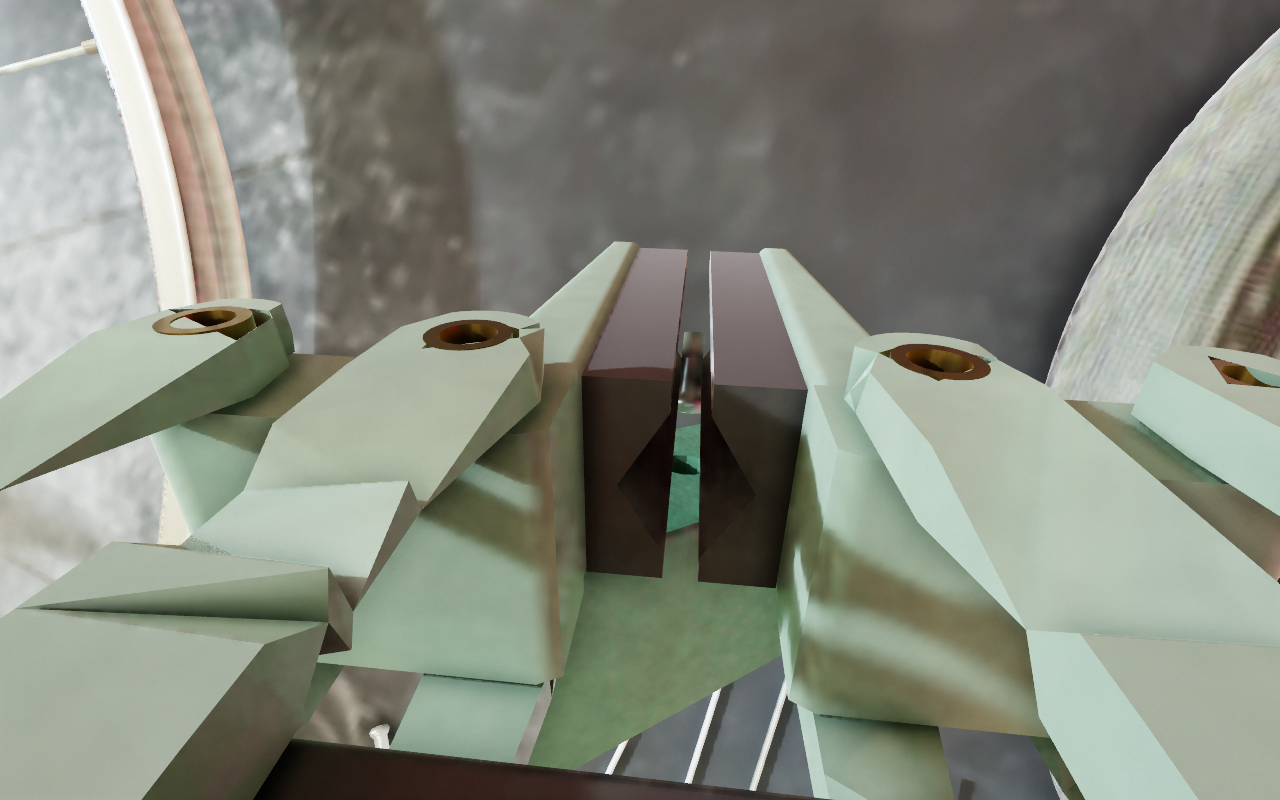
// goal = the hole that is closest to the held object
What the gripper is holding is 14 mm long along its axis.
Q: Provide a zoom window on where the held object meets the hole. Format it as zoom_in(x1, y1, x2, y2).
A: zoom_in(570, 310, 770, 510)
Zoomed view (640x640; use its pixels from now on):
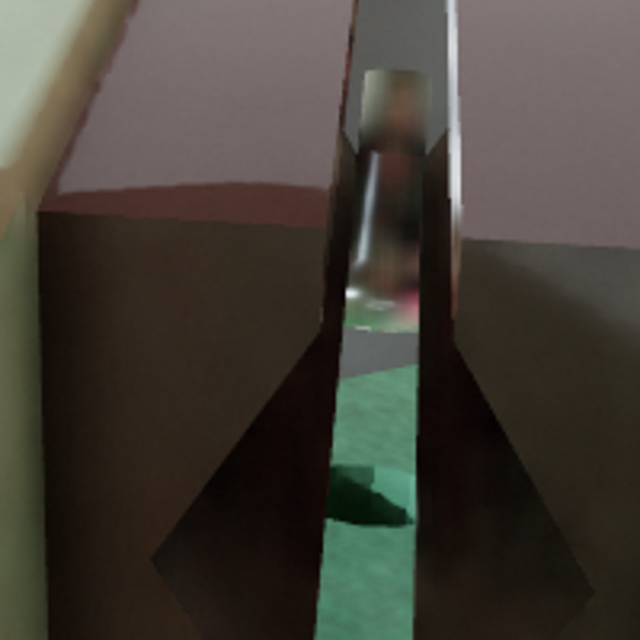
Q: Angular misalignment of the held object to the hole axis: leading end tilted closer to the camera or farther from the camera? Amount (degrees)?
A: Closer, 21°
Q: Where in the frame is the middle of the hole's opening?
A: (367,494)
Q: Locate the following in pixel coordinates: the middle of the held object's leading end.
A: (377,329)
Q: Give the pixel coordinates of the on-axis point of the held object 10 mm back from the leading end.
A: (393,141)
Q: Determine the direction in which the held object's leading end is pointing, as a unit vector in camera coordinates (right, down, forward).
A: [-0.09, 0.99, -0.07]
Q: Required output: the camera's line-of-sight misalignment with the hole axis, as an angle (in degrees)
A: 67°
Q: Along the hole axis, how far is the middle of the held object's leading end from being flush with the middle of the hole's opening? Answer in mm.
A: 9.4 mm
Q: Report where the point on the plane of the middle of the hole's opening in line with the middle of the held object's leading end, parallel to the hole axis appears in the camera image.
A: (362,494)
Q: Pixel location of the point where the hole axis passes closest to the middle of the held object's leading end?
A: (382,330)
